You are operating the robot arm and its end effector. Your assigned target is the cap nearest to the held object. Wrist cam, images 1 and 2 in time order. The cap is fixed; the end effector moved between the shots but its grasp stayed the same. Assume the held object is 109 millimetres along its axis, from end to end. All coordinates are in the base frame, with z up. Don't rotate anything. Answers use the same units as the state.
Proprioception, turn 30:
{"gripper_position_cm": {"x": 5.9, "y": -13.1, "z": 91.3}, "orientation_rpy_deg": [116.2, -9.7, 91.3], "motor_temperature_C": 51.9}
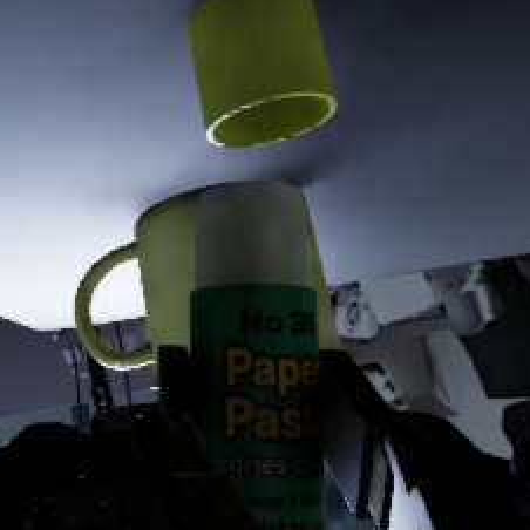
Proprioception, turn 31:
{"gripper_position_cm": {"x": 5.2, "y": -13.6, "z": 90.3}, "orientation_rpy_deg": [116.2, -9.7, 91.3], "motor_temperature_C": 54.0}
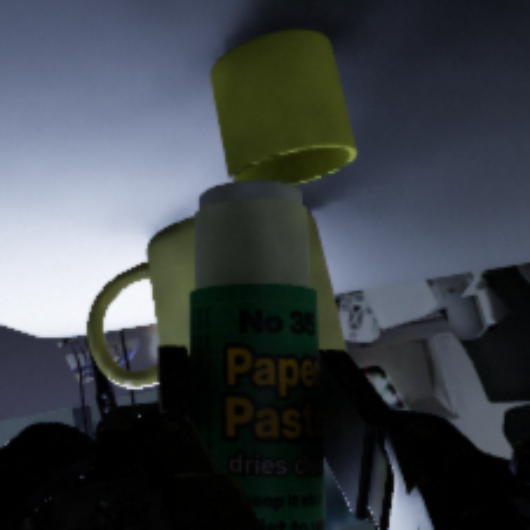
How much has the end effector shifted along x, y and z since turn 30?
{"x": -0.7, "y": -0.5, "z": -1.0}
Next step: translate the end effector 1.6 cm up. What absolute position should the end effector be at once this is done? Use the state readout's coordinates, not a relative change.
{"x": 5.2, "y": -13.6, "z": 91.9}
